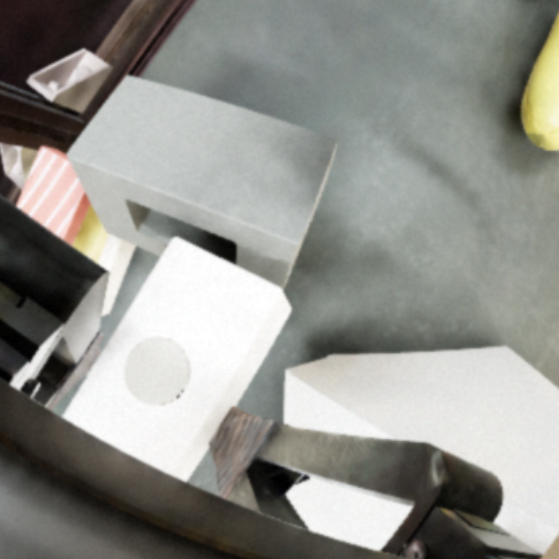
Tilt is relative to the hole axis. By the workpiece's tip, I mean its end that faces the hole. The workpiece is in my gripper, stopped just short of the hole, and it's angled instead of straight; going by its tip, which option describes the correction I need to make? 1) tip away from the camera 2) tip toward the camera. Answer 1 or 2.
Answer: 1

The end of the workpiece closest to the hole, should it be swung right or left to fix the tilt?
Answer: It should be swung left.

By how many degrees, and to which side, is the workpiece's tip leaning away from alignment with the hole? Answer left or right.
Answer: 4 degrees, right

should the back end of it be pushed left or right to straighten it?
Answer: right

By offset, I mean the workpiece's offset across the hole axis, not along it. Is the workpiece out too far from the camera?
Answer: No

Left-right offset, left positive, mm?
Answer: -19.4 mm
